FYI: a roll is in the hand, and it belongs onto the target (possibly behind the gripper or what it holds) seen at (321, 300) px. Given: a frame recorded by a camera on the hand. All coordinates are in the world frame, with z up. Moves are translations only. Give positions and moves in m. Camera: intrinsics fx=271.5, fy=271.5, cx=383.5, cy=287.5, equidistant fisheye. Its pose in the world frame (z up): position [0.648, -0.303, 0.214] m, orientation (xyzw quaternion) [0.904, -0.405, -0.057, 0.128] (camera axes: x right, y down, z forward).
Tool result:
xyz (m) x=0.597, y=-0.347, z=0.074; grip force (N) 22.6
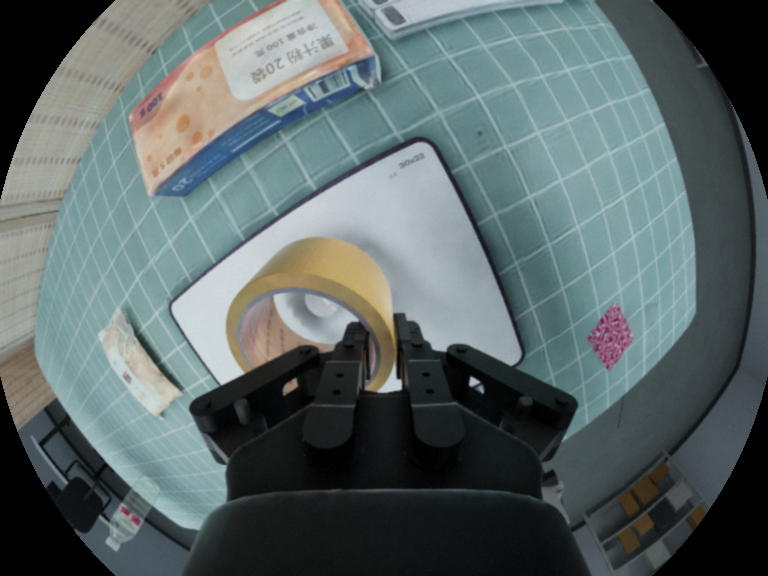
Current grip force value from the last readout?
22.6 N
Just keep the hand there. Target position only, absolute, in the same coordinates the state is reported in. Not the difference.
x=0.597, y=-0.347, z=0.074
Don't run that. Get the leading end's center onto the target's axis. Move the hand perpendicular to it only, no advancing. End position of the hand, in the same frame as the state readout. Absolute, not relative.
x=0.589, y=-0.346, z=0.074
